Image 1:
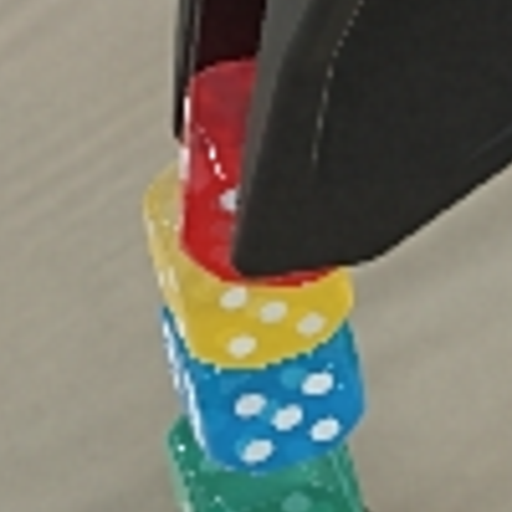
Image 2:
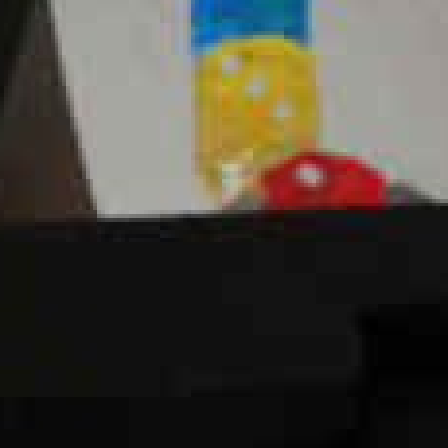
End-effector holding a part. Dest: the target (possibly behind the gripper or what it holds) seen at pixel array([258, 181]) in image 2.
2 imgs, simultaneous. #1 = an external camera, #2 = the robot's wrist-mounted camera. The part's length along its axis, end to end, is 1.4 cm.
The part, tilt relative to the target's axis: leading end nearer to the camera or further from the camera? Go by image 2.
Further
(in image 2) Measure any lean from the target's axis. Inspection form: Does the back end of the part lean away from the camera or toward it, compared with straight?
The back end leans 12.4° toward the camera.
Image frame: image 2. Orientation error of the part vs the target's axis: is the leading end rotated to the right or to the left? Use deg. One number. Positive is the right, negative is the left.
0.9
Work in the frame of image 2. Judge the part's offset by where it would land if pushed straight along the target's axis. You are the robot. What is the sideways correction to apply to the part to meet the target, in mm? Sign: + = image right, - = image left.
-6 mm
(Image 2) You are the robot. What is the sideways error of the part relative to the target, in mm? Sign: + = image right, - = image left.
+6 mm
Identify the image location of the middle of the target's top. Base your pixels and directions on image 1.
(238, 195)
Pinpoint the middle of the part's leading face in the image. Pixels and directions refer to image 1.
(263, 232)
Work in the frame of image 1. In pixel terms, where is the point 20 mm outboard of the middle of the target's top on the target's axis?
(209, 26)
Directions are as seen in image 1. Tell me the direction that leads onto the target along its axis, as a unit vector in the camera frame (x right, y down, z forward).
[0.04, 0.69, 0.72]
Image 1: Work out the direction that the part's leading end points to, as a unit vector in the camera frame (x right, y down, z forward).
[-0.15, 0.75, 0.65]
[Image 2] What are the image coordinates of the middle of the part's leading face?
(317, 194)
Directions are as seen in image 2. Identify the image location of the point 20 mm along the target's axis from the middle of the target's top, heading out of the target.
(260, 379)
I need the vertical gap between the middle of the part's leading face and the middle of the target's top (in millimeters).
2 mm
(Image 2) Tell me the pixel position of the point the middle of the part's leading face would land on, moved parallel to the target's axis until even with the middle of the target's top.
(316, 176)
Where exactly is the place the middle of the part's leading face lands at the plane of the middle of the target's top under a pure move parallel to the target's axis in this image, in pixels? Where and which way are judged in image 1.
(265, 248)
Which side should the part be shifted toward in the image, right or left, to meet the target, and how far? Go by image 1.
Left, 1 mm
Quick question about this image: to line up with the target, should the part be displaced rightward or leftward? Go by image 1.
It should be displaced leftward.
